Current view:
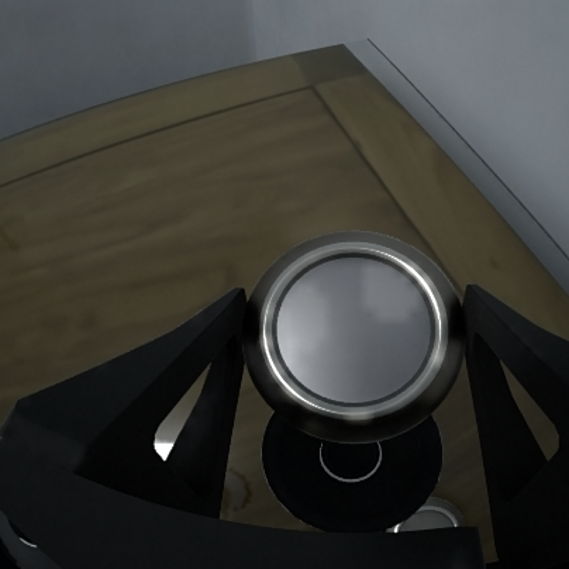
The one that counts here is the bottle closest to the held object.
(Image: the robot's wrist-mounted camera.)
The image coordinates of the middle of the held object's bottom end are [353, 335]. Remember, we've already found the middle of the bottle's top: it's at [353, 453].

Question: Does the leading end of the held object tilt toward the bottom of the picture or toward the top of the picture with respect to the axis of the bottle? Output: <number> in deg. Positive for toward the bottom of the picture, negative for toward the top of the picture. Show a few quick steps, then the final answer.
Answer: Leading end at [353, 335]
10 mm back along its center line: [353, 328]
If it were straight, that would be at [356, 324]
The difference has a component of 3.8 px toward the bottom of the picture
At about 3.44 px/mm, that's 3.8 / 3.44 = 1.1 mm
Its back end leans asin(1.1 / 10) = 6° that way, so its leading end points toward the top of the picture
Answer: -6
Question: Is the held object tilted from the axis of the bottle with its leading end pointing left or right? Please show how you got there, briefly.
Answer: Leading end at [353, 335]
10 mm back along its center line: [353, 328]
If it were straight, that would be at [356, 324]
The difference has a component of 2.5 px left
At about 3.76 px/mm, that's 2.5 / 3.76 = 0.7 mm
Its back end leans asin(0.7 / 10) = 4° that way, so its leading end points right
Answer: right
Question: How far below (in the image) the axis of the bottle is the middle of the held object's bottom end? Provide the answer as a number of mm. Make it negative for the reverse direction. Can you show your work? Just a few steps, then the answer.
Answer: Leading end at [353, 335], bottle at [353, 453]
Gap along the axis ≈ 26.1 mm
Pushed straight on, it lands at [349, 357]
Its miss has a component of 96.6 px toward the top of the picture
Scale that way ≈ 2.79 px/mm
Offset = 96.6 / 2.79 = 34.6 mm
Answer: -34.6
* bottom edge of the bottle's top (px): [353, 536]
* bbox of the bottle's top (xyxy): [260, 370, 443, 536]
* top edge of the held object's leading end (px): [355, 238]
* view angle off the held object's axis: 11°
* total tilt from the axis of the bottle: 7°
